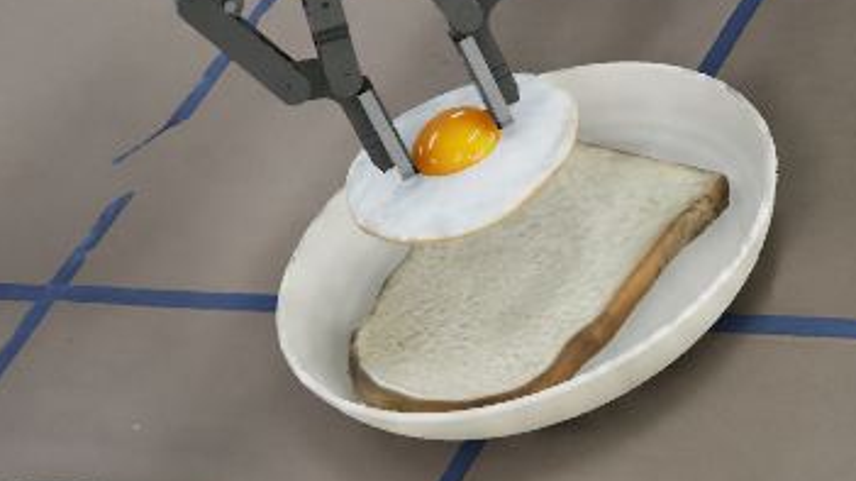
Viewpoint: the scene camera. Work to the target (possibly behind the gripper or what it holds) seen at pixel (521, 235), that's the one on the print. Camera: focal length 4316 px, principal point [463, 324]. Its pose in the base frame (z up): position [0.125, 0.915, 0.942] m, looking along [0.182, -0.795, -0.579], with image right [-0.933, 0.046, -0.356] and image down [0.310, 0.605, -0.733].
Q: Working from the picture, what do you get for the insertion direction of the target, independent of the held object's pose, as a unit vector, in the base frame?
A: [0.00, 0.00, -1.00]
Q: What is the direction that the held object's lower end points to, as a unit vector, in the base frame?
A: [-0.02, 0.02, -1.00]
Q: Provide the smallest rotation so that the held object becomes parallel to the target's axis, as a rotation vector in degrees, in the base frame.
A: [-1, -1, 0]
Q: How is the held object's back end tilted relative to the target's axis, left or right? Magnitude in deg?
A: Left, 0.8°
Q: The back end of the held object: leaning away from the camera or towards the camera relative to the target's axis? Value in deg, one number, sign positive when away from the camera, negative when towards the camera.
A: +1.1
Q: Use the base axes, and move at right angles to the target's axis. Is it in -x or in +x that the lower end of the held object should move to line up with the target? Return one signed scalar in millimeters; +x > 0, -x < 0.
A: -8.6
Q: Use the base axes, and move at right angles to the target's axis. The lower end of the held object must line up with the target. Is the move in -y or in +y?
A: +y
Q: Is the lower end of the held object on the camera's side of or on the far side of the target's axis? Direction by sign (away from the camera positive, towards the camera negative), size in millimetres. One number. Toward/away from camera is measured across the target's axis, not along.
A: +8.2
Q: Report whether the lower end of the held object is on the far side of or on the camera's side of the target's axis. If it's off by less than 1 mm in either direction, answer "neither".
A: Far side
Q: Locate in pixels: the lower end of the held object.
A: [467, 164]
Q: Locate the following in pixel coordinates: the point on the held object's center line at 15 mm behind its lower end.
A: [451, 133]
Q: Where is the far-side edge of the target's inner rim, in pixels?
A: [461, 108]
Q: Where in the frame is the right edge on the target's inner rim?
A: [756, 125]
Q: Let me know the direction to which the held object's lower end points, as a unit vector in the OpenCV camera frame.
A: [0.37, 0.74, 0.56]
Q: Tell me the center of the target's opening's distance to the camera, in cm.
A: 160.1 cm
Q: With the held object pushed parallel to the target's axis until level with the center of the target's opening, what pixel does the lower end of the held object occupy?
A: [499, 232]
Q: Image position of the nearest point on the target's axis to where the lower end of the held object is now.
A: [490, 167]
